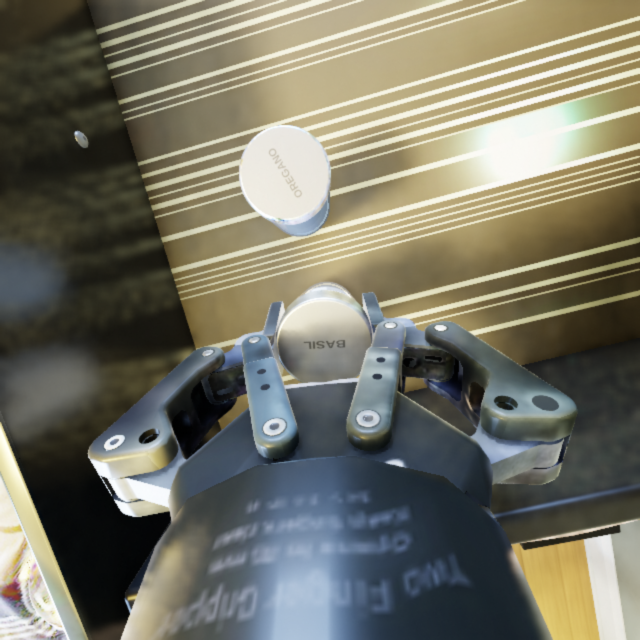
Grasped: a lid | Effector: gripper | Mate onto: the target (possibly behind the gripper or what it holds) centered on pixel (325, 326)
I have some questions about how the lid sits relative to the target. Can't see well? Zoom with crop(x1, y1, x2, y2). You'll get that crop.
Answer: crop(240, 260, 390, 410)
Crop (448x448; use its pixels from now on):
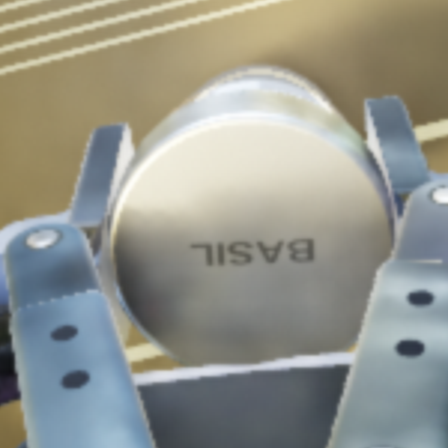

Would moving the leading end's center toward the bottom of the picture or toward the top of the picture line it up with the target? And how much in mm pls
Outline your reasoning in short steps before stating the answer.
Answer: Leading end at [253, 220], target at [254, 198]
Gap along the axis ≈ 22.1 mm
Pushed straight on, it lands at [255, 198]
Its miss has a component of 0.0 px toward the bottom of the picture
Scale that way ≈ 5.4 px/mm
Offset = 0.0 / 5.4 = 0.0 mm
So: 0.0 mm

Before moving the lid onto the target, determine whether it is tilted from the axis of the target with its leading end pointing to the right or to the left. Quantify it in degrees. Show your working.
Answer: Leading end at [253, 220]
10 mm back along its center line: [252, 245]
If it were straight, that would be at [252, 232]
The difference has a component of 0.2 px to the right
At about 6.56 px/mm, that's 0.2 / 6.56 = 0.0 mm
Its rear end leans asin(0.0 / 10) = 0° that way
So: 0°

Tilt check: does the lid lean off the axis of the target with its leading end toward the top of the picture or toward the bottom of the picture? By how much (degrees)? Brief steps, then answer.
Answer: Leading end at [253, 220]
10 mm back along its center line: [252, 245]
If it were straight, that would be at [252, 232]
The difference has a component of 13.3 px toward the bottom of the picture
At about 6.43 px/mm, that's 13.3 / 6.43 = 2.1 mm
Its rear end leans asin(2.1 / 10) = 12° that way, so its leading end points toward the top of the picture
So: 12° up
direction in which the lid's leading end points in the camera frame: [0.03, -0.35, 0.94]
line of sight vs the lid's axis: 23°
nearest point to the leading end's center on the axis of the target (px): [252, 220]
